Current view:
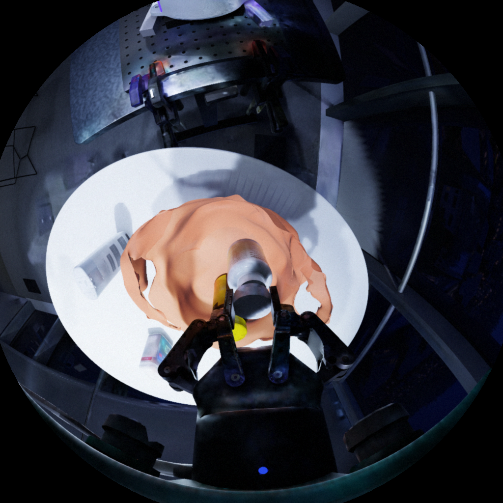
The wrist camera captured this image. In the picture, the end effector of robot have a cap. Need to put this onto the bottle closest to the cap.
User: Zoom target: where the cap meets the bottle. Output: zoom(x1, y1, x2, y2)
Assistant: zoom(210, 250, 310, 350)
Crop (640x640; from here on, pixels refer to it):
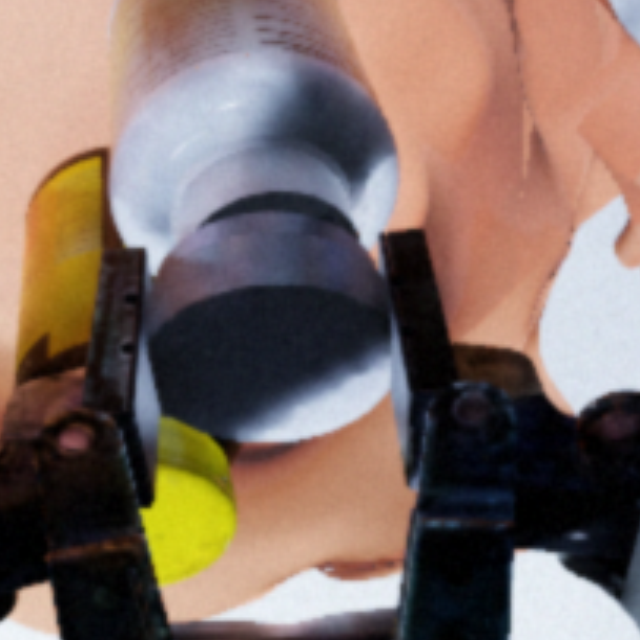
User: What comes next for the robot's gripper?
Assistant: Swing the cap's back end 5.6° right and 7.3° towards the camera, pivoting on its leading end. Shift the cap 1.8 mm right and 6.1 mm away from the camera. Then slide it straight on.
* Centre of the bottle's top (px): [272, 266]
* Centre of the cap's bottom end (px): [266, 292]
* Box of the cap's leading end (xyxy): [153, 211, 378, 362]
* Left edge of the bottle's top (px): [181, 283]
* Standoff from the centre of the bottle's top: 14.0 mm
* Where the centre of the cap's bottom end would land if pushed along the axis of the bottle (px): [256, 241]
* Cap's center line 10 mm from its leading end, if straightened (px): [274, 332]
